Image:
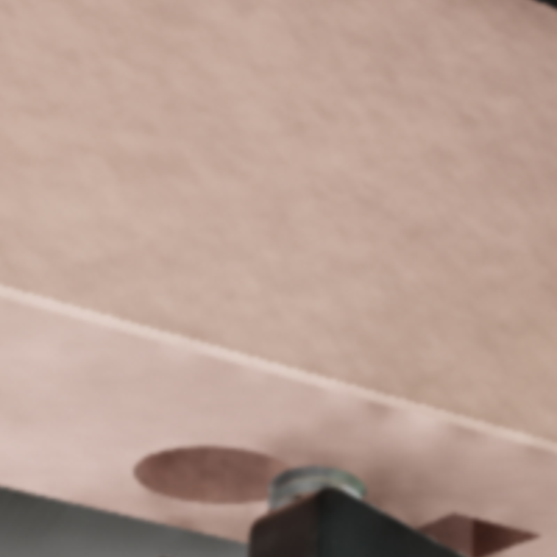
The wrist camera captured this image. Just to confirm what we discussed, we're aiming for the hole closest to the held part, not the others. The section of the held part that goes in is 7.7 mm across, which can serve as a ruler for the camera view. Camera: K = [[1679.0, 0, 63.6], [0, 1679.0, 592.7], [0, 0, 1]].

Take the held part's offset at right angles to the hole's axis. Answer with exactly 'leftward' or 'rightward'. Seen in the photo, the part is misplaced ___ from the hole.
rightward
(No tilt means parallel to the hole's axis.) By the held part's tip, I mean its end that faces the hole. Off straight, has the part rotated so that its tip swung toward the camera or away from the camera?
Away from the camera
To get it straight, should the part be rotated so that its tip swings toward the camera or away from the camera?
Toward the camera
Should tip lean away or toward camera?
toward
